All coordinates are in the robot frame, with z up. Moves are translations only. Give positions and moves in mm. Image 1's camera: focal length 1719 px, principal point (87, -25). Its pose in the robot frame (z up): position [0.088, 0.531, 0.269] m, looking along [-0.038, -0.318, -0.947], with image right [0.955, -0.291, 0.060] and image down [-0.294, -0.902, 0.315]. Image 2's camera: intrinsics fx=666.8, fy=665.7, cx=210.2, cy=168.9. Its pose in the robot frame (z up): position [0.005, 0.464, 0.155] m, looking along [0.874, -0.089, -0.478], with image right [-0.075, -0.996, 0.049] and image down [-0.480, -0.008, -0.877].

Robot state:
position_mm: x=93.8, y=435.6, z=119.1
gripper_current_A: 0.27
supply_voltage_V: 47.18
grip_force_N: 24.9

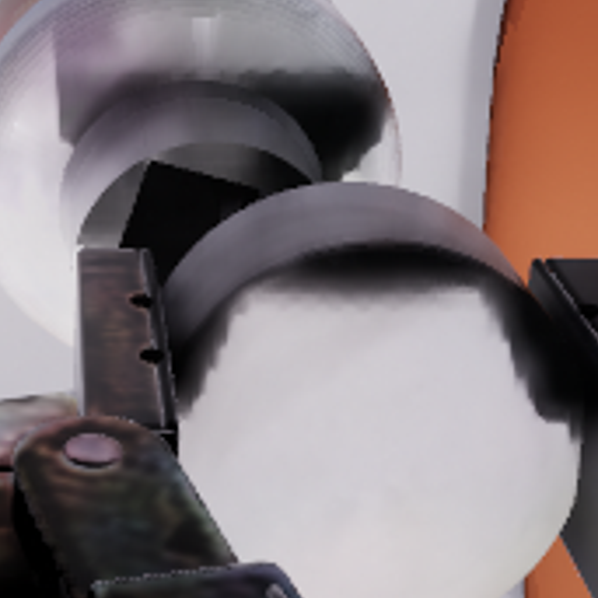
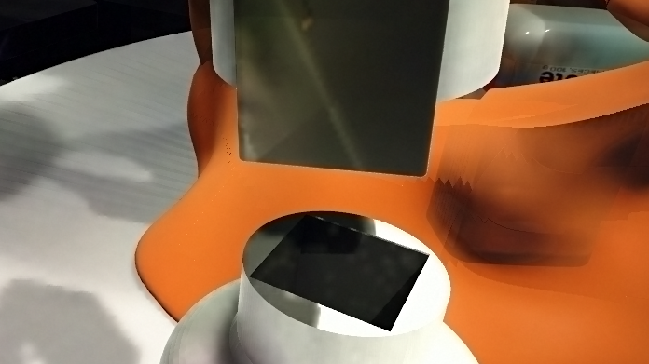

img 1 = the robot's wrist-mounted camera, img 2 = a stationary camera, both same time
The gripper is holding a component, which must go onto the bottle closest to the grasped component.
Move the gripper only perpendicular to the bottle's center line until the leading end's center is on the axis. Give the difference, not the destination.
x=-9.7, y=-1.1, z=0.0
